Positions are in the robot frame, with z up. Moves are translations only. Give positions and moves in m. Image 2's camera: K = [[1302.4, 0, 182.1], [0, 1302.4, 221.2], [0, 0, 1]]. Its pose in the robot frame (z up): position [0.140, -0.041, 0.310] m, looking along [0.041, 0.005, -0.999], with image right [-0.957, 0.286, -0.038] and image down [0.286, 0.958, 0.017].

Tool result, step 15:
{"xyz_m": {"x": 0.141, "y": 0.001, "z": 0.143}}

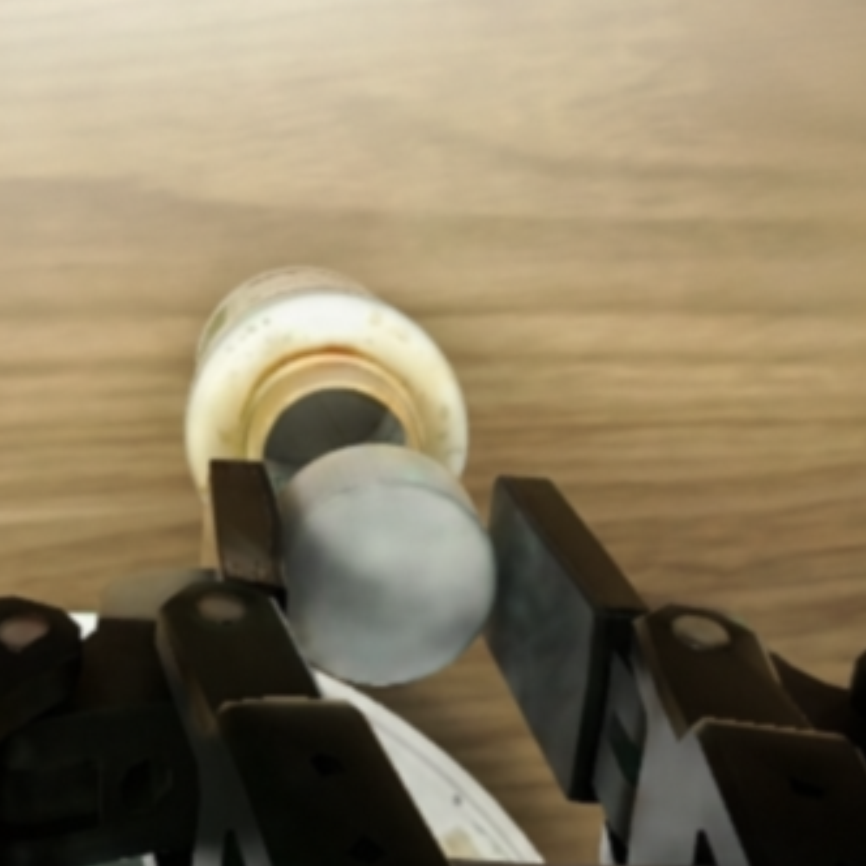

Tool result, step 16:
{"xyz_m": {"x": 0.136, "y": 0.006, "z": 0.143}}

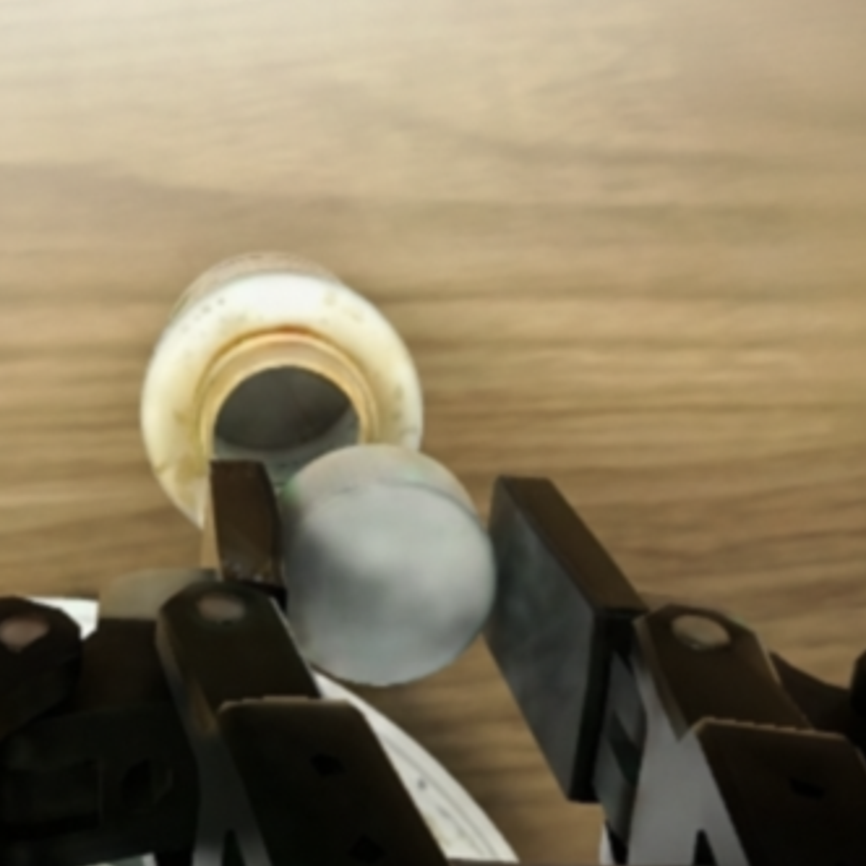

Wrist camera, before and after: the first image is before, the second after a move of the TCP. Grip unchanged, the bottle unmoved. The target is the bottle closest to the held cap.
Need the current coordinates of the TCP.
{"x": 0.136, "y": 0.006, "z": 0.143}
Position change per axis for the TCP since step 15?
{"x": -0.005, "y": 0.005, "z": 0.000}
